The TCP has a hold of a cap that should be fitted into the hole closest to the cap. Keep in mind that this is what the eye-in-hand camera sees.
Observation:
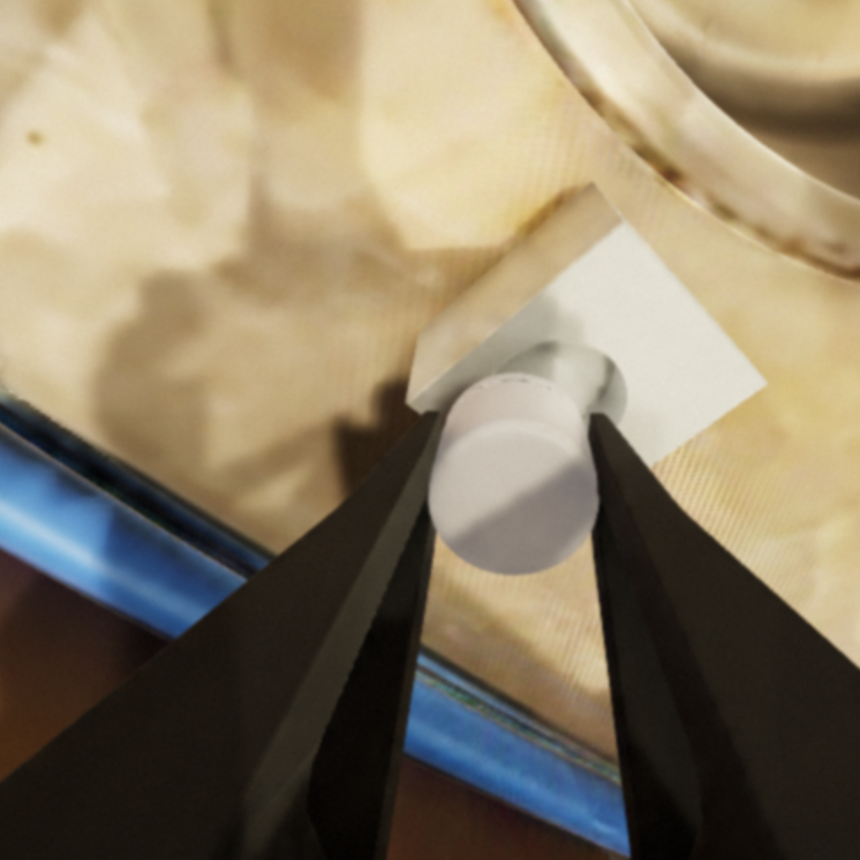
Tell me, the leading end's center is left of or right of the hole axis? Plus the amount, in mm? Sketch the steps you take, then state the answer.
Leading end at (514, 438), hole at (554, 403)
Gap along the axis ≈ 11.9 mm
Pushed straight in, it lands at (511, 403)
Its miss has a component of 42.7 px left
Scale that way ≈ 4.18 px/mm
Offset = 42.7 / 4.18 = 10.2 mm
=> left, 10.2 mm
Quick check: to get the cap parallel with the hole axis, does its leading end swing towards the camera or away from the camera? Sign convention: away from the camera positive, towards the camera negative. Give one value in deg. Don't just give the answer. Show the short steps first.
Leading end at (514, 438)
20 mm back along its center line: (513, 498)
If it were straight, that would be at (521, 516)
The difference has a component of 17.3 px towards the camera
At about 4.11 px/mm, that's 17.3 / 4.11 = 4.2 mm
Its back end leans asin(4.2 / 20) = 12° that way, so its leading end points away from the camera
=> -12
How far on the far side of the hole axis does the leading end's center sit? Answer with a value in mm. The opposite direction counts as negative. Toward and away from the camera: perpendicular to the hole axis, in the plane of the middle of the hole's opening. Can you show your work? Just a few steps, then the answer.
Leading end at (514, 438), hole at (554, 403)
Gap along the axis ≈ 11.9 mm
Pushed straight in, it lands at (511, 403)
Its miss has a component of 7.0 px towards the camera
Scale that way ≈ 3.4 px/mm
Offset = 7.0 / 3.4 = 2.1 mm
=> -2.1
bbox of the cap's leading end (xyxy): [444, 372, 584, 501]
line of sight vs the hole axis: 39°
